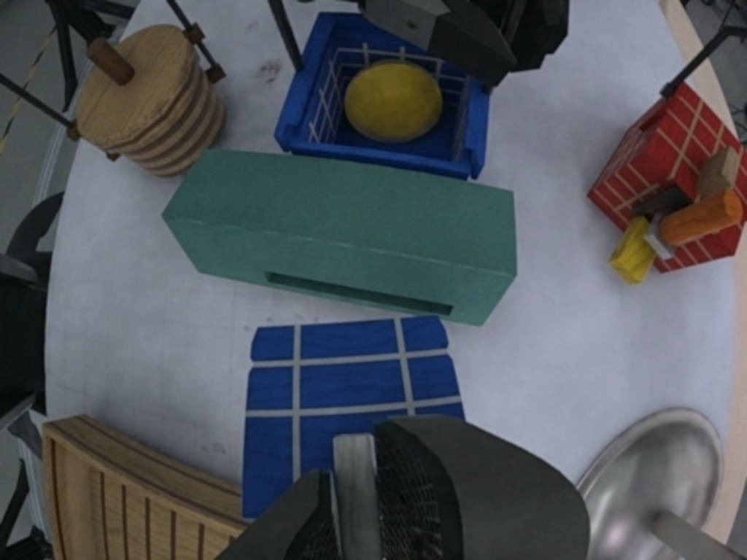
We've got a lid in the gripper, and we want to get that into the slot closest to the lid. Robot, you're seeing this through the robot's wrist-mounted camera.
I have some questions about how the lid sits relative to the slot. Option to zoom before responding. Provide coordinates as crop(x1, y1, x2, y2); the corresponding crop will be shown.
crop(150, 140, 570, 560)
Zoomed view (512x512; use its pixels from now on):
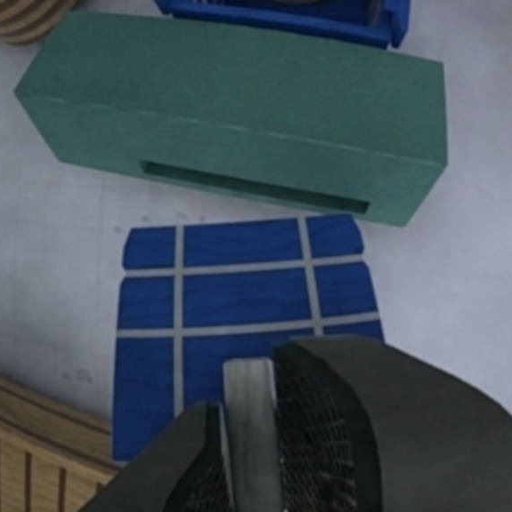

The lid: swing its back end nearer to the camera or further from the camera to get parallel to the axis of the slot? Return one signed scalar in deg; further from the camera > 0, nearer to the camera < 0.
13

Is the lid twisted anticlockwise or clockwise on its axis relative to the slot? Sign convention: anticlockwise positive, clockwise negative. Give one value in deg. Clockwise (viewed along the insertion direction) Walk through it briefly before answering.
Across its leading end, its midline runs from [130, 230] to [351, 215]
Matched to the slot, that would run from [130, 229] to [350, 217]
So it's rolled about 1° anticlockwise
Answer: 1

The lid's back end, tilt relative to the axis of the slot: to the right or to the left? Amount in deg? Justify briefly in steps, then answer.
Leading end at [240, 224]
50 mm back along its center line: [252, 391]
If it were straight, that would be at [200, 390]
The difference has a component of 48.8 px to the right
At about 3.92 px/mm, that's 48.8 / 3.92 = 12.4 mm
Its back end leans asin(12.4 / 50) = 14° that way, so its leading end points to the left
Answer: right, 14°

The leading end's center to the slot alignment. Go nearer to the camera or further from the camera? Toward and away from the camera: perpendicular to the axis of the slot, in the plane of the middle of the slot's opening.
further

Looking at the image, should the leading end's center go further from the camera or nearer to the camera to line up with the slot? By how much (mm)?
further, 1.9 mm

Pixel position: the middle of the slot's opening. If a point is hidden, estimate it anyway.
[250, 187]

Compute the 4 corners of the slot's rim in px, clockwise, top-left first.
[136, 158], [371, 201], [365, 214], [143, 173]

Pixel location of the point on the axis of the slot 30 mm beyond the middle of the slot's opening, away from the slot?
[228, 276]

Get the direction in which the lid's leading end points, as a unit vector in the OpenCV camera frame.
[-0.09, -0.76, 0.64]

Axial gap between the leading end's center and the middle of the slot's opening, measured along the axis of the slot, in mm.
13.9 mm

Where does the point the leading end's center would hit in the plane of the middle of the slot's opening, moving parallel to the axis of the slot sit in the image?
[250, 184]

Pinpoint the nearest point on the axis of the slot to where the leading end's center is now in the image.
[240, 226]
